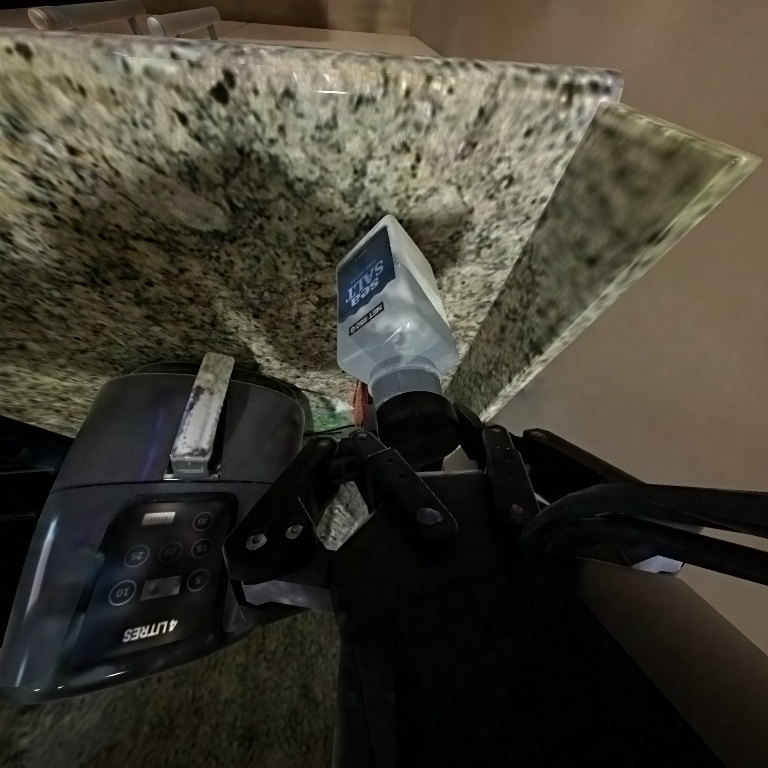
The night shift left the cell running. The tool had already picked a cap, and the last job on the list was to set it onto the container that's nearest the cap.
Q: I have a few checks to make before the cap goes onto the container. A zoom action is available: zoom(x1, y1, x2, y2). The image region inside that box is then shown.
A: zoom(340, 360, 480, 500)
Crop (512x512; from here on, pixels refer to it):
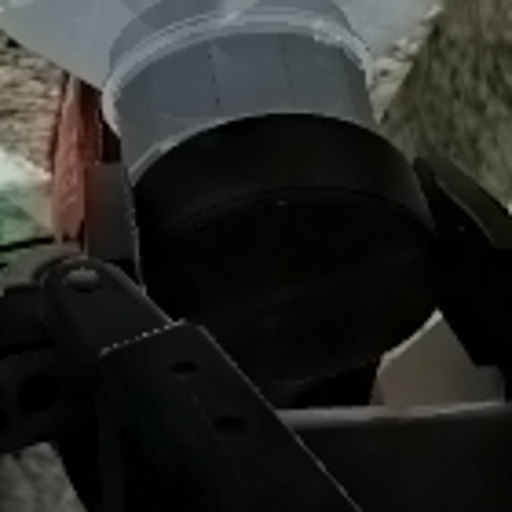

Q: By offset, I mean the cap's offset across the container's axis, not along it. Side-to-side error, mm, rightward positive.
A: 2.1 mm

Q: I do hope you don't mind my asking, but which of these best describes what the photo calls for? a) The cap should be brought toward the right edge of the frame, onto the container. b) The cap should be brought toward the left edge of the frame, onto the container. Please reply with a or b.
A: b

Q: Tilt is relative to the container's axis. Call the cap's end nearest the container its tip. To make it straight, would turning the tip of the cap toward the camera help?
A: Yes
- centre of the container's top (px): (252, 175)
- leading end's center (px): (270, 217)
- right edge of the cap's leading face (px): (421, 192)
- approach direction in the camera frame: [-0.10, -0.85, 0.52]
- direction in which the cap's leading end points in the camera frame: [-0.06, -0.68, 0.73]
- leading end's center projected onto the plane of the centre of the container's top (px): (263, 173)
